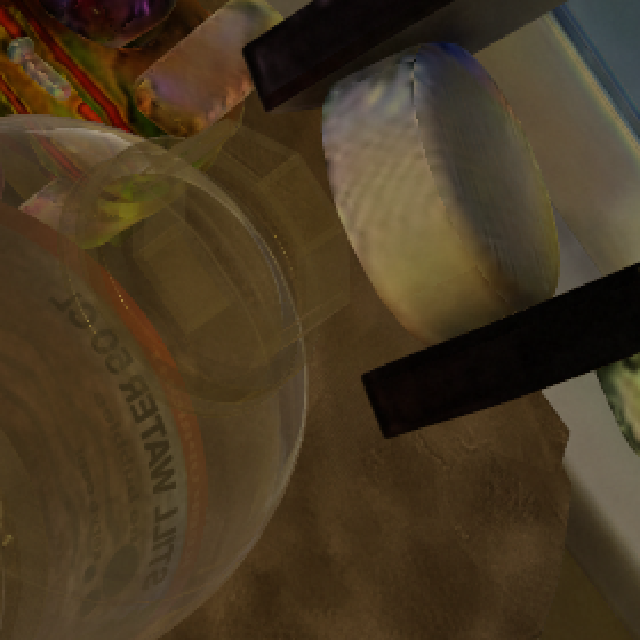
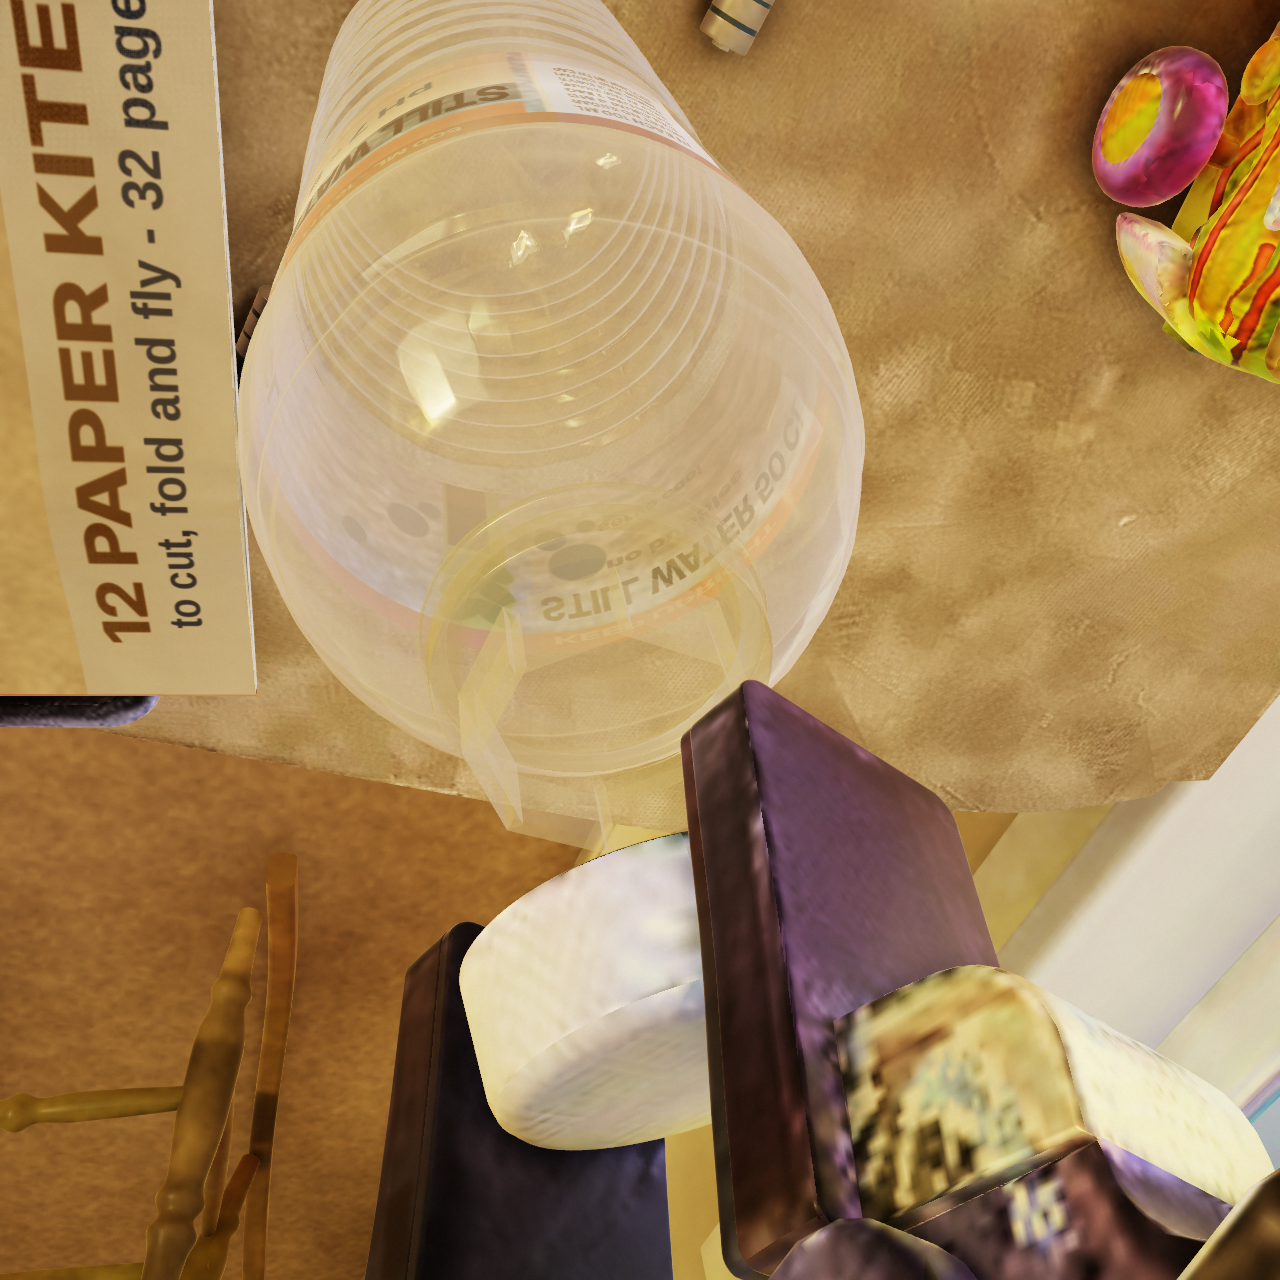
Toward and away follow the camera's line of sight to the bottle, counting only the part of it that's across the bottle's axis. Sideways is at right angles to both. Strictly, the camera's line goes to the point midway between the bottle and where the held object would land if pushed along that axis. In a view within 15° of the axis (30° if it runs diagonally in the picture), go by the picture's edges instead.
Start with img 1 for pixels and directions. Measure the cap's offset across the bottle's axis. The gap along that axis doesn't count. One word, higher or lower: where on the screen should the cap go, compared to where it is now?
higher
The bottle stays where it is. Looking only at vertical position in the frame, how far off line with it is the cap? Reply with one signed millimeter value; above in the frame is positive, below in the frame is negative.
-7 mm
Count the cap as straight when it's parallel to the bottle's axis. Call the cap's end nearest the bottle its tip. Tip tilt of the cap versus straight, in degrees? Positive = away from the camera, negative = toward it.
-14°
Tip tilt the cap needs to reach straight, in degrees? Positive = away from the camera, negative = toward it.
+14°
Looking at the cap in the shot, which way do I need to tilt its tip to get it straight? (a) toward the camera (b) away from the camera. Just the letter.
b
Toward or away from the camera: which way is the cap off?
Away from the camera
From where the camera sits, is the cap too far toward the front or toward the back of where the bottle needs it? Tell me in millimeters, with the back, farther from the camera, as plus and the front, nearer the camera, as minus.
+4 mm
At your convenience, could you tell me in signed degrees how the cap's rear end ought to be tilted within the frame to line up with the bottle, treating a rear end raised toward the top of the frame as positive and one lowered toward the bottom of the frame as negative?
+10°
